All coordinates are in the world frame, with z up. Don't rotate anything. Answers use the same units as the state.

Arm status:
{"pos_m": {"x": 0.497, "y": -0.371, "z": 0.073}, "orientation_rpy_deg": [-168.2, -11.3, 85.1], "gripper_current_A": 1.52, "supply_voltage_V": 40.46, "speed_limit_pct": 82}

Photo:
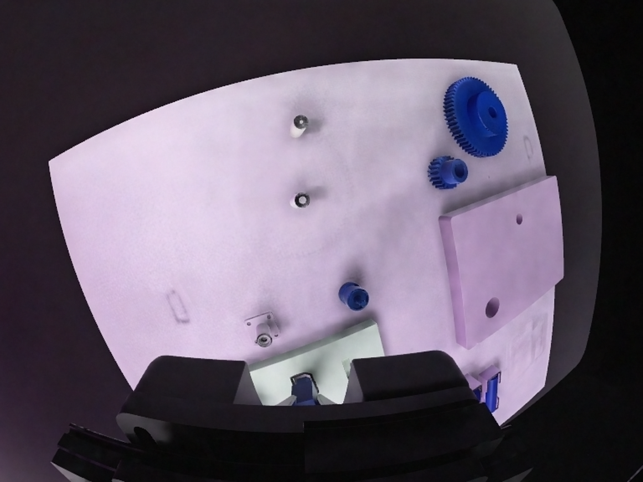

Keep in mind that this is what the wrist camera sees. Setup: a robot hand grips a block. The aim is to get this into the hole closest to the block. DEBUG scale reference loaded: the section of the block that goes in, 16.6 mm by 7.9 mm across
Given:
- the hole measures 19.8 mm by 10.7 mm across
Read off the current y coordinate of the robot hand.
-0.371 m
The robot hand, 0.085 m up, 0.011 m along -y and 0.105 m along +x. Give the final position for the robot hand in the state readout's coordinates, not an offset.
{"x": 0.602, "y": -0.382, "z": 0.158}
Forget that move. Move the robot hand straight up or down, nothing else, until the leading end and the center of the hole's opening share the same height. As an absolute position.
{"x": 0.497, "y": -0.371, "z": 0.068}
